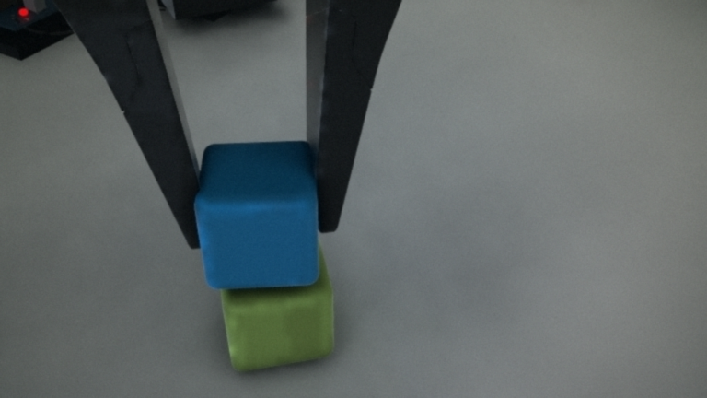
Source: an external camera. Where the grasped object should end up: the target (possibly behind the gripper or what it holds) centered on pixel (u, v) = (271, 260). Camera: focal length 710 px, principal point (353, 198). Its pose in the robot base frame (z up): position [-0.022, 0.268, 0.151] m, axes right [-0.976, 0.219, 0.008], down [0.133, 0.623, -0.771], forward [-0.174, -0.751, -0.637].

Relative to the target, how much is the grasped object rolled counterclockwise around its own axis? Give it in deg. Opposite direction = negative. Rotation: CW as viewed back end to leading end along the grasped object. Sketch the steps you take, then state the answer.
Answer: Across its leading end, its midline runs from (211, 258) to (316, 253)
Matched to the target, that would run from (211, 263) to (315, 249)
So it's rolled about 8° clockwise
Answer: -8
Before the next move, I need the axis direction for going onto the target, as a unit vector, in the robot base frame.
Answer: [0.00, 0.00, -1.00]
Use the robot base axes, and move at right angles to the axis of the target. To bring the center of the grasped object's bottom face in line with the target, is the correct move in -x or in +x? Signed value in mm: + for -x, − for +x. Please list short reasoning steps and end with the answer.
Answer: Move right ≈ 1.8 mm, along [-1.00, 0.06, 0.00]
Move away from the camera ≈ -0.6 mm, along [-0.06, -1.00, 0.00]
x: 1.8 × -1.0 + -0.6 × -0.06 = -1.8 mm
Answer: 1.8
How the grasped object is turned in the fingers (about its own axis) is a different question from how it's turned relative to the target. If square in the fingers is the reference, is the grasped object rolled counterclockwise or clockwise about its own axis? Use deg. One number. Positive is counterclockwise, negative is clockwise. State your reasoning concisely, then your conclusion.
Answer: Across its leading end, its midline runs from (211, 258) to (316, 253)
Square in the fingers, that would run from (211, 263) to (315, 249)
So it's rolled about 7° clockwise
Answer: -7
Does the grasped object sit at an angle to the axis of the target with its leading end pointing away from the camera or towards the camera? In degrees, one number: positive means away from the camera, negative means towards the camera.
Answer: -4
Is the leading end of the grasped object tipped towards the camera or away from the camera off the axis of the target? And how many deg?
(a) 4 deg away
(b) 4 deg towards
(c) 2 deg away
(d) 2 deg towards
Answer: b
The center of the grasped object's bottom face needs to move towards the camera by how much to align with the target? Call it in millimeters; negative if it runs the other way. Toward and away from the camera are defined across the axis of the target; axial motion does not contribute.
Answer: 0.6
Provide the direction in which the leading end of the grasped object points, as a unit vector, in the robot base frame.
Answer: [0.01, 0.06, -1.00]
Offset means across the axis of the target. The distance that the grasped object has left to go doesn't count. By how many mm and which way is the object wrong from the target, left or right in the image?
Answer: 1.8 mm left
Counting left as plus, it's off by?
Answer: 1.8 mm
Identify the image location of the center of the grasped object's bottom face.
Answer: (264, 256)
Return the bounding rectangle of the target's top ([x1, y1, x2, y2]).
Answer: [216, 221, 331, 305]
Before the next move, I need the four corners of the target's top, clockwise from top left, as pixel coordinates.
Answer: (216, 234), (313, 221), (331, 288), (224, 305)
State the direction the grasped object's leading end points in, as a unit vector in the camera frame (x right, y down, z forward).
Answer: [-0.01, 0.81, 0.59]
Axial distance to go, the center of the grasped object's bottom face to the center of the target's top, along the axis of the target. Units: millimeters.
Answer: 1.2 mm
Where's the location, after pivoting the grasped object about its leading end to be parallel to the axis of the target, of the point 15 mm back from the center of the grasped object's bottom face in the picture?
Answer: (259, 210)
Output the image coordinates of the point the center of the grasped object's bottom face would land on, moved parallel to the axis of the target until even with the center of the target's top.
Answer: (264, 259)
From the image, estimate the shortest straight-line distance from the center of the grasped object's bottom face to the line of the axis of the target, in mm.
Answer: 1.9
